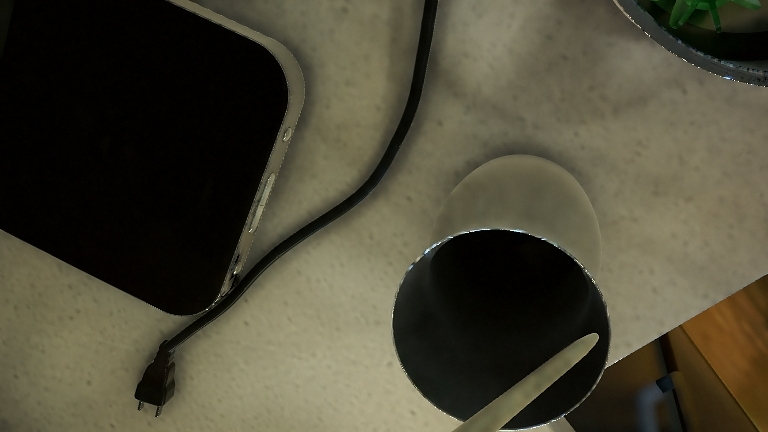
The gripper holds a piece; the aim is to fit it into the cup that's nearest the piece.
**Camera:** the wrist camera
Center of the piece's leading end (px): (595, 336)
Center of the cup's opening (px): (497, 332)
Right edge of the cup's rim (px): (608, 342)
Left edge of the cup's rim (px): (392, 323)
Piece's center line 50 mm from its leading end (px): (539, 379)
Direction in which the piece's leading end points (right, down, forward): [0.54, -0.10, 0.83]
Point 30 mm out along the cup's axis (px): (489, 368)
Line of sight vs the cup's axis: 24°
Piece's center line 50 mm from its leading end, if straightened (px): (603, 412)
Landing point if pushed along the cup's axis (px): (593, 311)
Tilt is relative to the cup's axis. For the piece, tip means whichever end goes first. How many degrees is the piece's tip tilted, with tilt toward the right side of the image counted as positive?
20°
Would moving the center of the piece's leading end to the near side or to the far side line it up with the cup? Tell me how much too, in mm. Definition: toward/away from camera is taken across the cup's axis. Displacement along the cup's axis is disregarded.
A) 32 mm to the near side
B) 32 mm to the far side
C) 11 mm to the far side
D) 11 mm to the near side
C
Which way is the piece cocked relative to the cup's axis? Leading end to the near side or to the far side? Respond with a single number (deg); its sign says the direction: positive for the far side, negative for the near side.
7
